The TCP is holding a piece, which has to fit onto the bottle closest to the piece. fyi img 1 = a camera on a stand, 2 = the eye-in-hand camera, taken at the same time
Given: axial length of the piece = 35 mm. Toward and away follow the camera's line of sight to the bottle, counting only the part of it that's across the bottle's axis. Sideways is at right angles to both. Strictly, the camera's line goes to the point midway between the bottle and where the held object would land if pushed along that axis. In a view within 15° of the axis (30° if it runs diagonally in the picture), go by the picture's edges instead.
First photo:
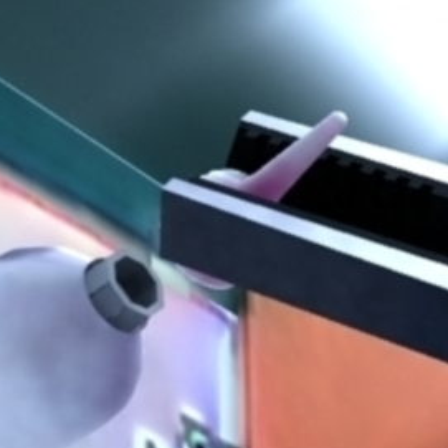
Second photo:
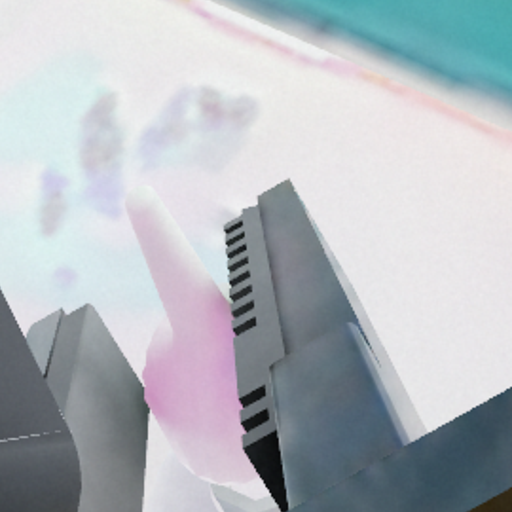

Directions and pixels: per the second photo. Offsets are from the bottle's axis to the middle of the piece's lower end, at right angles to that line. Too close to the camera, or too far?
Too close.
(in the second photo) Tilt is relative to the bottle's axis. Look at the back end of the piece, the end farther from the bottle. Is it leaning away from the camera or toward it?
Away
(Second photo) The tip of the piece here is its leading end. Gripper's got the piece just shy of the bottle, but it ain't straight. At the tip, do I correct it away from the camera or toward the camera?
Away
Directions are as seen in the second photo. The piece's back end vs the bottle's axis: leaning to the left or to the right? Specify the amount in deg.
Left, 1°
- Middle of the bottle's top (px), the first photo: [136, 282]
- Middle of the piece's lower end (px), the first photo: [200, 248]
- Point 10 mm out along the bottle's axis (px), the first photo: [178, 252]
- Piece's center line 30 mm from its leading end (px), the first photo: [319, 137]
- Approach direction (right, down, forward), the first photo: [-0.75, 0.47, 0.47]
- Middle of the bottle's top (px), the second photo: [260, 454]
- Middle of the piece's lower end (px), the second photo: [247, 411]
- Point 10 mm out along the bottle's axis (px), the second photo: [239, 416]
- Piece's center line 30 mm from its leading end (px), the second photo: [151, 232]
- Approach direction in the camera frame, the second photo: [0.22, 0.58, 0.78]
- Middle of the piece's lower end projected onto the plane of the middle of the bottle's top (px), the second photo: [274, 463]
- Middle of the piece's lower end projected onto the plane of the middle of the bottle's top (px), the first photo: [144, 287]
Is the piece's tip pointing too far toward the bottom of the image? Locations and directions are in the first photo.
Yes
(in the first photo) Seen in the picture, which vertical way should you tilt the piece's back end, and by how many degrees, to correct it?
Down, 7°
